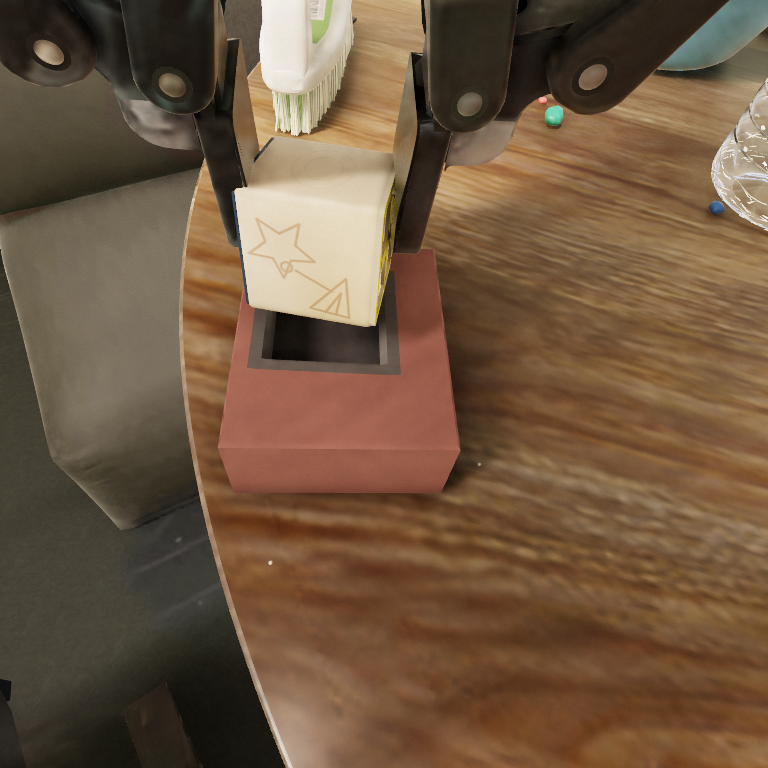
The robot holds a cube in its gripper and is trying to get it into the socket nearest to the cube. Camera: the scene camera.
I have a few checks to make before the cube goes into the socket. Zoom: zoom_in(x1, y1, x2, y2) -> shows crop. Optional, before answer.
zoom_in(180, 130, 460, 410)
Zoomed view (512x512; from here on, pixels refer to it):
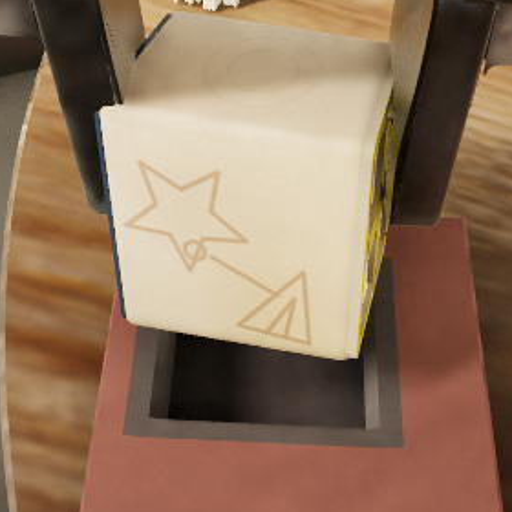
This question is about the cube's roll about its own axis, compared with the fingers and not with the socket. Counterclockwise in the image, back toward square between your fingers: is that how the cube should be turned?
Yes
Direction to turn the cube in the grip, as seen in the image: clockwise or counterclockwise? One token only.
counterclockwise
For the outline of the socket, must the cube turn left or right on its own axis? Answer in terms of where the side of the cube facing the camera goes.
right
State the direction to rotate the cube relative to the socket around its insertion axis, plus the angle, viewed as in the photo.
counterclockwise, 11°
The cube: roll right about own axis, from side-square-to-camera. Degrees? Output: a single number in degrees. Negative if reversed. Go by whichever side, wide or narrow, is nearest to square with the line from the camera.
-12
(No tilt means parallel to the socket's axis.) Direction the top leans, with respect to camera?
Away from the camera.
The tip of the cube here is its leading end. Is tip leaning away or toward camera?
toward
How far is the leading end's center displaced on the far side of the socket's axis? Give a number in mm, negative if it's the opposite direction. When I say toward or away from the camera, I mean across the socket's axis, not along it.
+2
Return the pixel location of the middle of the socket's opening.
[268, 338]
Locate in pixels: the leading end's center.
[263, 282]
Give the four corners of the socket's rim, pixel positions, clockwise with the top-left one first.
[167, 257], [372, 266], [380, 428], [147, 422]
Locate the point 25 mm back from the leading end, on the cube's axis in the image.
[264, 108]
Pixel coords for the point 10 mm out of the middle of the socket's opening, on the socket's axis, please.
[268, 290]
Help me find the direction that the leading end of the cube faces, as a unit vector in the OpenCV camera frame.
[-0.09, 0.71, 0.70]
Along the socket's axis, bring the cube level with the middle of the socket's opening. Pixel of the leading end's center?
[263, 330]
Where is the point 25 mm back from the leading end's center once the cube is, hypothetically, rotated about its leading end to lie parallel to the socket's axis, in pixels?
[263, 130]
